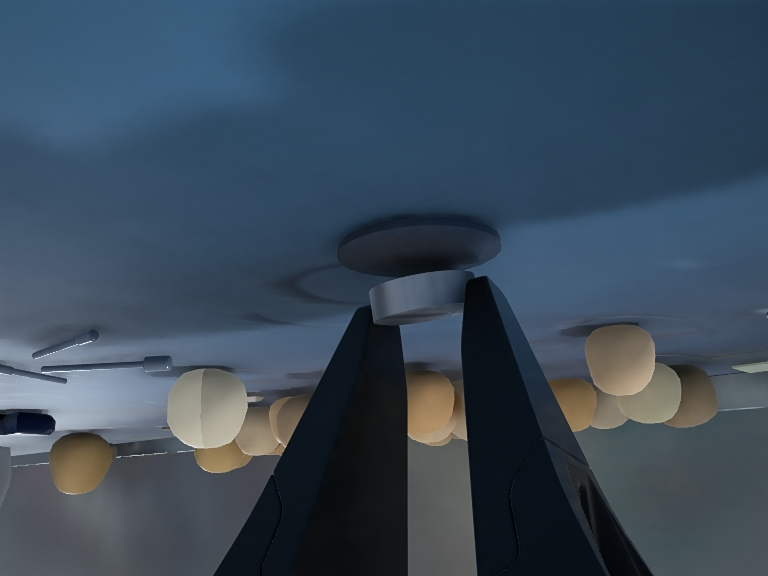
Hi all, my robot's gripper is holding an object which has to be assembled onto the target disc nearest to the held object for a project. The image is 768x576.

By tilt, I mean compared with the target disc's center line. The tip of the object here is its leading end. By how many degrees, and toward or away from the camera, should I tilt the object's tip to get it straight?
5 degrees, away from the camera.

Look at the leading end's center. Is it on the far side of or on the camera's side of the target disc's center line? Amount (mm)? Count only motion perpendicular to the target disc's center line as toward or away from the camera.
Far side, 4.7 mm

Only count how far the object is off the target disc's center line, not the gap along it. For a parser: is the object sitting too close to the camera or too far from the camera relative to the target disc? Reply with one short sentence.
It is too far from the camera.
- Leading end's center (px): (421, 284)
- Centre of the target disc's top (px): (418, 254)
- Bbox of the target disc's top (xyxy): [337, 225, 501, 277]
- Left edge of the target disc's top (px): (337, 260)
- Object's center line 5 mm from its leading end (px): (426, 310)
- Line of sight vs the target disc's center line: 72 degrees
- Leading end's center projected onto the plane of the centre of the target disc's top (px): (420, 262)
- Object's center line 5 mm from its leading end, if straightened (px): (423, 310)
